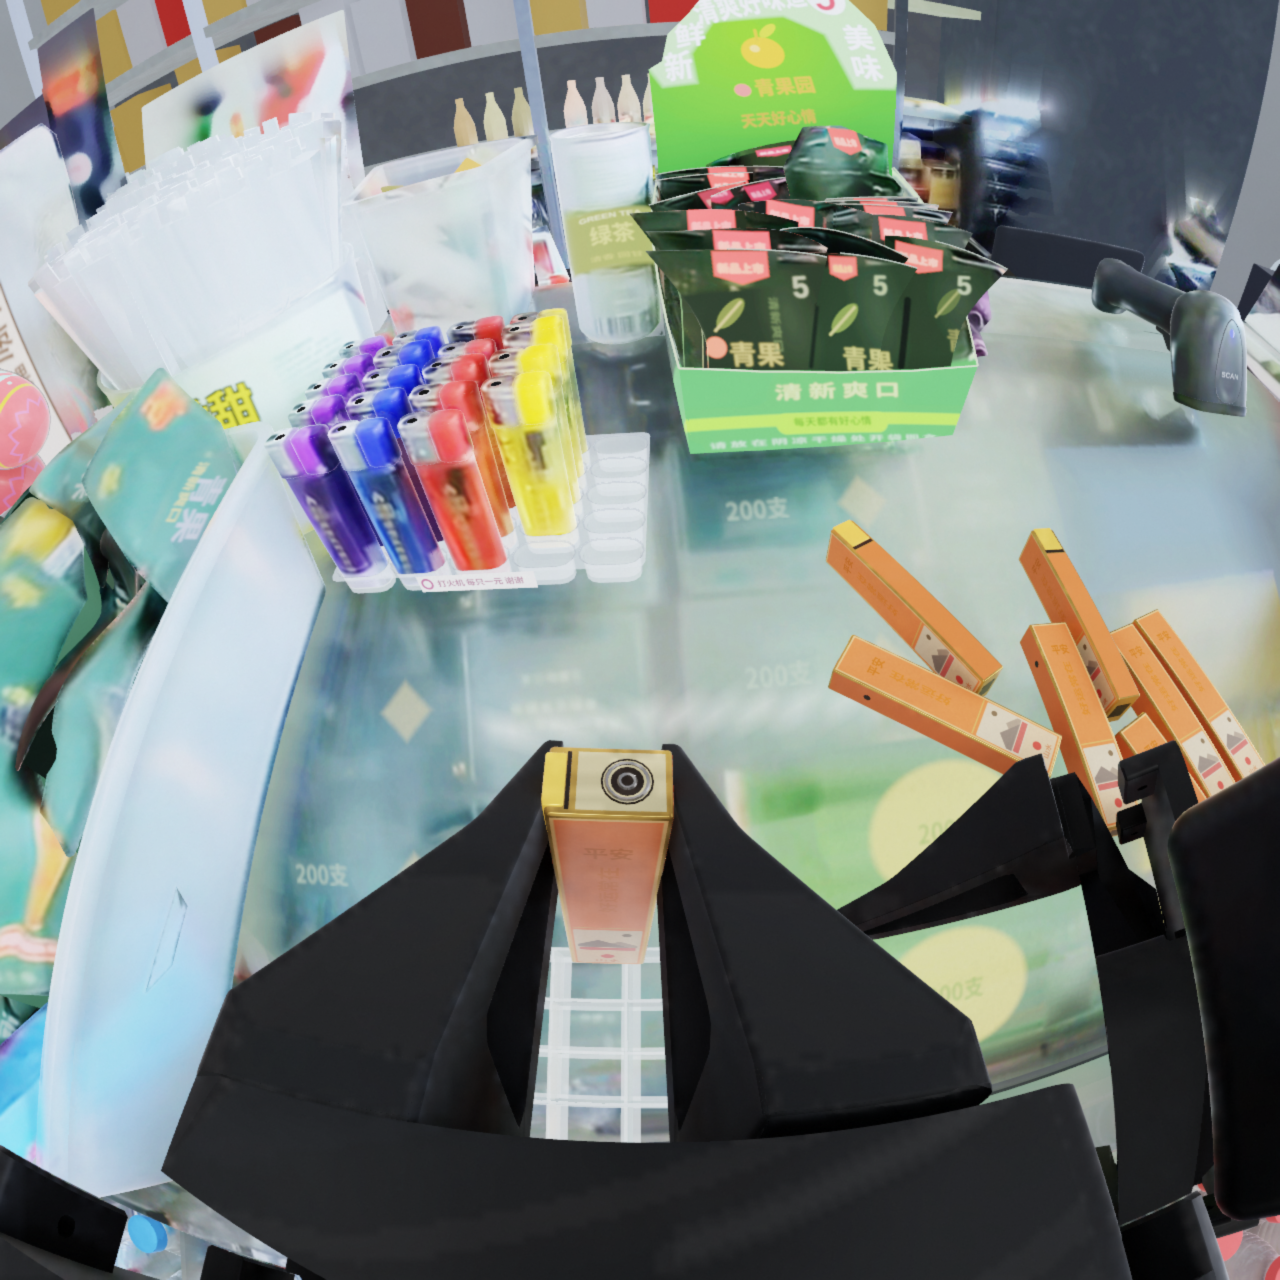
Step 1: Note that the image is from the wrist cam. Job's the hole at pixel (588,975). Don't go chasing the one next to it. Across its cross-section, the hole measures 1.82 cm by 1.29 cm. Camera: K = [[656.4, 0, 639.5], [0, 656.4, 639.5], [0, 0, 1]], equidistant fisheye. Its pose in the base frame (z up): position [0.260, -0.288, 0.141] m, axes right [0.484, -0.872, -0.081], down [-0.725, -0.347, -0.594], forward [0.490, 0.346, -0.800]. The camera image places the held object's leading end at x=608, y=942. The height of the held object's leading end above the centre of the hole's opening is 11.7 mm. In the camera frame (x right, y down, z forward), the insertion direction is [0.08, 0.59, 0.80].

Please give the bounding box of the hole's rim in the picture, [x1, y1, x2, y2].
[553, 951, 624, 998]

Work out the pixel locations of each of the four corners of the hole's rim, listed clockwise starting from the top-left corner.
x=554, y=951, x=623, y=951, x=624, y=998, x=553, y=998

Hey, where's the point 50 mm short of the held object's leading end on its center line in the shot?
x=608, y=867

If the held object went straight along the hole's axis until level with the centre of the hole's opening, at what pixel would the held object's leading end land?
x=613, y=950

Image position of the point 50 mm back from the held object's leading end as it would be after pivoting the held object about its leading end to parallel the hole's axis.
x=572, y=892

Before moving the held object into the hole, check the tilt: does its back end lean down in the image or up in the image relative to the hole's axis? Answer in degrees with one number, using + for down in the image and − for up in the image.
-6

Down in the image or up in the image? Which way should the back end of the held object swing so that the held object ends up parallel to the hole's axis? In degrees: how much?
down, 6°

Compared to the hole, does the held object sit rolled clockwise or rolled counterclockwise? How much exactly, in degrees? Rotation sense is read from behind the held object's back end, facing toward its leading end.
clockwise, 1°

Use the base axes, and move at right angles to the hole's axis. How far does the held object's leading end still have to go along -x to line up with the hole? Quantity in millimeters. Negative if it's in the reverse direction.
9.1

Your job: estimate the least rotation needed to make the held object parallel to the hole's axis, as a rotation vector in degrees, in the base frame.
[-4, -8, 0]

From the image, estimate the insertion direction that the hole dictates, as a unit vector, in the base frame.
[0.00, 0.00, -1.00]

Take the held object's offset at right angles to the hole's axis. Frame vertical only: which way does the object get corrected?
Toward the bottom

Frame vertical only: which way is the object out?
Toward the top

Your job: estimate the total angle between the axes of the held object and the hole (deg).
9°
